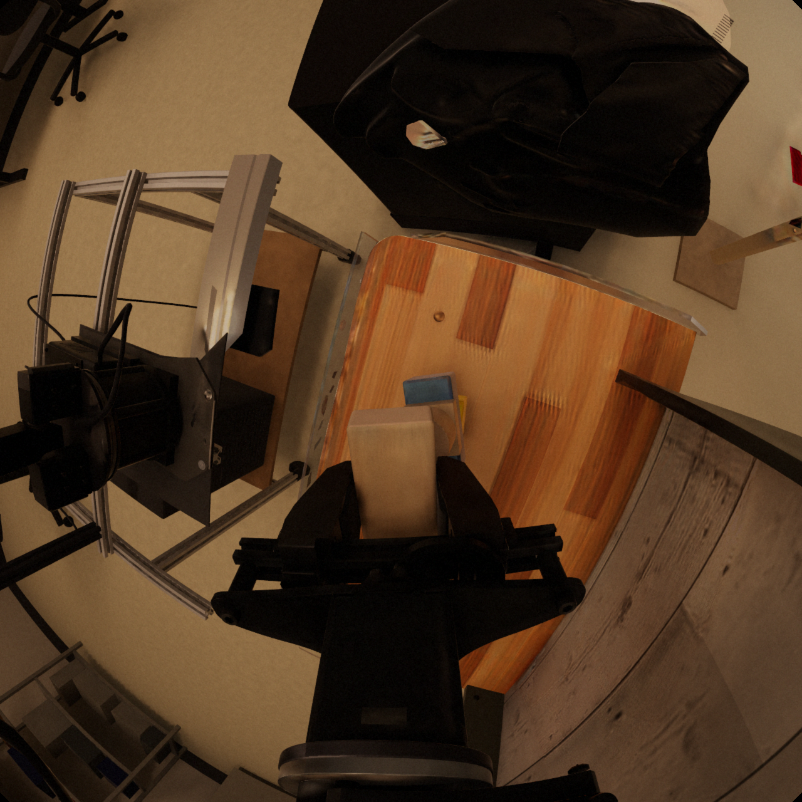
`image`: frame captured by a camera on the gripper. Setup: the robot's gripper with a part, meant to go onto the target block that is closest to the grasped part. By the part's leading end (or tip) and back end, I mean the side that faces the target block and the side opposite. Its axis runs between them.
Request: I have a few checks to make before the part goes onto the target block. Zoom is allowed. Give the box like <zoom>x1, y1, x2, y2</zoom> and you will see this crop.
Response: <zoom>280, 310, 550, 580</zoom>
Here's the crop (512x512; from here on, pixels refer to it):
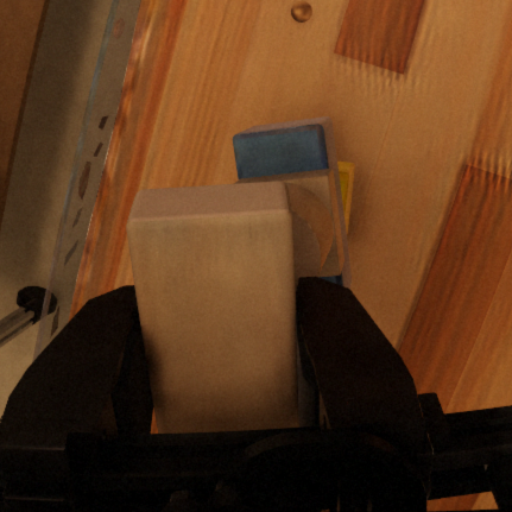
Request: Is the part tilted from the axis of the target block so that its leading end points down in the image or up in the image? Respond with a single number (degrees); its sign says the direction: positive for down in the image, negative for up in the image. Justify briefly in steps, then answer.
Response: Leading end at (222, 319)
10 mm back along its center line: (221, 347)
If it were straight, that would be at (209, 336)
The difference has a component of 10.3 px down in the image
At about 4.71 px/mm, that's 10.3 / 4.71 = 2.2 mm
Its back end leans asin(2.2 / 10) = 13° that way, so its leading end points up in the image
So: -13
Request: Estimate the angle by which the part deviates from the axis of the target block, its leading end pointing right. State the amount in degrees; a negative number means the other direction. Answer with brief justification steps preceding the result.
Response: Leading end at (222, 319)
10 mm back along its center line: (221, 347)
If it were straight, that would be at (209, 336)
The difference has a component of 11.7 px right
At about 4.98 px/mm, that's 11.7 / 4.98 = 2.3 mm
Its back end leans asin(2.3 / 10) = 13° that way, so its leading end points left
So: -13
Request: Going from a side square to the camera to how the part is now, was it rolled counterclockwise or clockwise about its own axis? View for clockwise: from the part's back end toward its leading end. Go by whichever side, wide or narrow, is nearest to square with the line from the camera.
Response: counterclockwise
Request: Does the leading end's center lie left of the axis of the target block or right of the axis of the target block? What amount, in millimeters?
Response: 0.7 mm left
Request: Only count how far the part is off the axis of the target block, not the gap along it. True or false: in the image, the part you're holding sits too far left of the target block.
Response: True
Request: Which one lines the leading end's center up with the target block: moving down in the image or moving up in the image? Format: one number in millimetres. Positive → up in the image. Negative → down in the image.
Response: 2.6
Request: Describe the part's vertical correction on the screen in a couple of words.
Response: Move it up
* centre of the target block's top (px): (264, 256)
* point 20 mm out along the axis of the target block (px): (247, 279)
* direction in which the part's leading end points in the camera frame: [0.00, -0.37, 0.93]
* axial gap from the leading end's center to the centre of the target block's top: 40.4 mm
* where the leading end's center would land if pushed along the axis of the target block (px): (261, 266)
